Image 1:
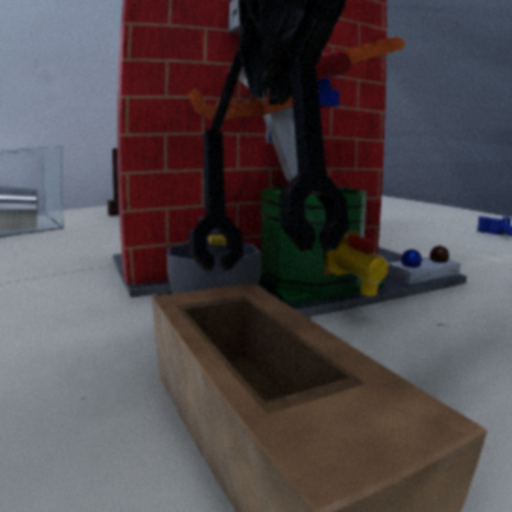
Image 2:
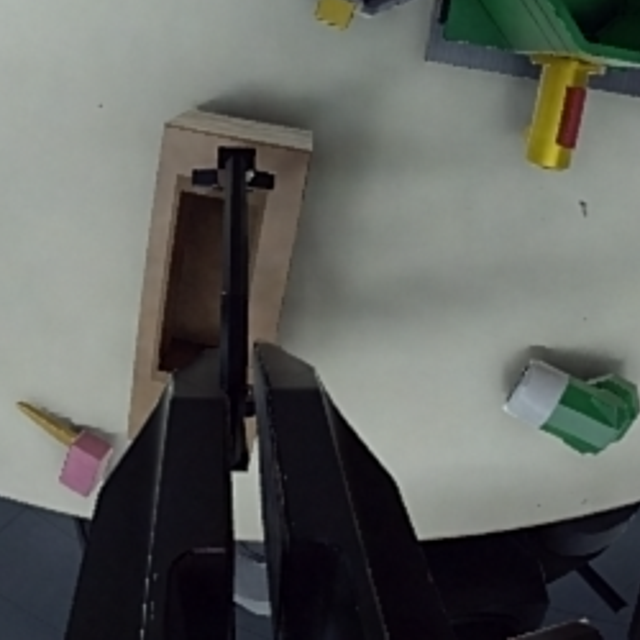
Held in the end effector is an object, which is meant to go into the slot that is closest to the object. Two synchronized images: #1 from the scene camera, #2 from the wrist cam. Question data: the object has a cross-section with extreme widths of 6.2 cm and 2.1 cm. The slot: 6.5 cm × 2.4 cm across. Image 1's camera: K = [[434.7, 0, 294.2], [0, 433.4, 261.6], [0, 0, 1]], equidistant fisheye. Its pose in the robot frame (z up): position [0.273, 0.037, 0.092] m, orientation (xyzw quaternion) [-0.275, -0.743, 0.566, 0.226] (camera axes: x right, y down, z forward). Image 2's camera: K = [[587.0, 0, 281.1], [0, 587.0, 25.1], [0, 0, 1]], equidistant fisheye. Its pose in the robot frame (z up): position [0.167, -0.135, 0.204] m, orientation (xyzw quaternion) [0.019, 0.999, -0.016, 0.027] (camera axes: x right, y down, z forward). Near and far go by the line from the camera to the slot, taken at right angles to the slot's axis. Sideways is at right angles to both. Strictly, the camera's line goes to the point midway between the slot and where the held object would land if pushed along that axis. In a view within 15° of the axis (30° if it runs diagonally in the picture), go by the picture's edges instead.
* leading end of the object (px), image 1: (259, 262)
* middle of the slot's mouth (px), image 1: (252, 338)
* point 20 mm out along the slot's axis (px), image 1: (252, 275)
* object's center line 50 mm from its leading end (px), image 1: (251, 118)
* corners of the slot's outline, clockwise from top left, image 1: (183, 309), (245, 299), (349, 377), (264, 401)
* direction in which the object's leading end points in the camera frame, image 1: [0.07, 0.99, -0.09]
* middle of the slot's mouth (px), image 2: (204, 294)
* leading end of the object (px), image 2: (229, 288)
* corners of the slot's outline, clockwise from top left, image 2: (180, 189), (259, 205), (227, 386), (156, 370)
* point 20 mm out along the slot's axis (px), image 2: (191, 323)
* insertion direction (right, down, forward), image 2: [0.05, 0.03, 1.00]
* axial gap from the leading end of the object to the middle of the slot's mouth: 19.6 mm
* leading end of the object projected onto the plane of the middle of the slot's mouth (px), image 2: (238, 263)
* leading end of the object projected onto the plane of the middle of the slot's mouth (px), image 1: (259, 319)

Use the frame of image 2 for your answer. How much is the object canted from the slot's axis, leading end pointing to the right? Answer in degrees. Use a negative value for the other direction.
-1

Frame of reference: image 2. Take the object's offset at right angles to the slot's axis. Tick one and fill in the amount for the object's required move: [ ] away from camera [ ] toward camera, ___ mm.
Away from camera, 14.5 mm

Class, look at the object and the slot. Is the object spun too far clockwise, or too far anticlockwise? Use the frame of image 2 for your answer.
anticlockwise

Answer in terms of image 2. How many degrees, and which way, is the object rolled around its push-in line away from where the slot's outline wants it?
8° counterclockwise.

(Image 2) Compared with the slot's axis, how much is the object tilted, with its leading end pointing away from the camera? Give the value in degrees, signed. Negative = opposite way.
21
